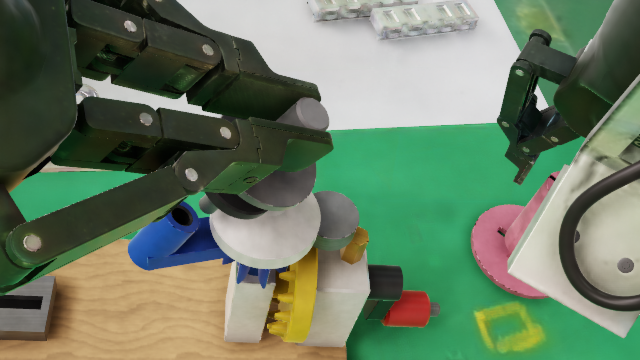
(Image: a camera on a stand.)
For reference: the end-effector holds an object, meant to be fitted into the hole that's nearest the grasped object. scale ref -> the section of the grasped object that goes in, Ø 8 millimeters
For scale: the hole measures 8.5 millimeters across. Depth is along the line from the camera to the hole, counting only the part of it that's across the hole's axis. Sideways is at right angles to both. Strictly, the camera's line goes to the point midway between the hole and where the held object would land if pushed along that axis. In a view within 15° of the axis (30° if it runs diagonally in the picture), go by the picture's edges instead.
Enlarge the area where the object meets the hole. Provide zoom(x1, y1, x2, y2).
zoom(170, 150, 270, 250)
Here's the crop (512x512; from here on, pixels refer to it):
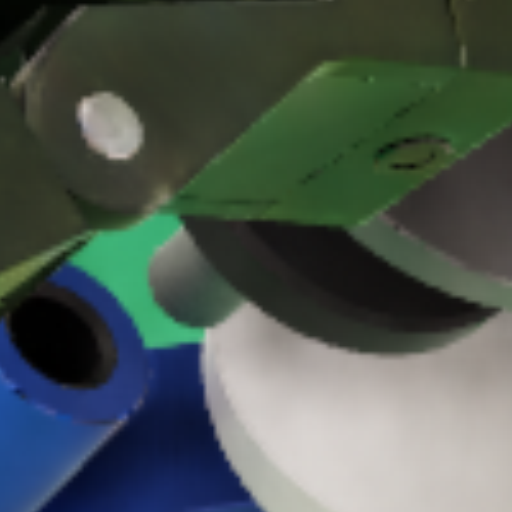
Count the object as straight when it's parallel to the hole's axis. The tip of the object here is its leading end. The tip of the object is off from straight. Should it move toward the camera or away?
toward
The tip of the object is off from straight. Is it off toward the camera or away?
away
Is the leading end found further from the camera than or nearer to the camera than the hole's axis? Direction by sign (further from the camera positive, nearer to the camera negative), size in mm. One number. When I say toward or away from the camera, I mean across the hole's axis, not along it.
8.4
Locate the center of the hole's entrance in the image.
(60, 336)
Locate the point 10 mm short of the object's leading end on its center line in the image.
(246, 237)
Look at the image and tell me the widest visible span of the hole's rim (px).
109 px
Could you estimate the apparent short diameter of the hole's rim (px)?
72 px
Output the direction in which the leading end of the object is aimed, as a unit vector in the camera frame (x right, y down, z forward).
[-0.58, 0.43, 0.69]
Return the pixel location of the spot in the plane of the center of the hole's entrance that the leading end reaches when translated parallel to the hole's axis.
(152, 326)
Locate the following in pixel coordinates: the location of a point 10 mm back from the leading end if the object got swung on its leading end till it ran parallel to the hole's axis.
(252, 217)
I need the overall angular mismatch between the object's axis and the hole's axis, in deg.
13.2 degrees
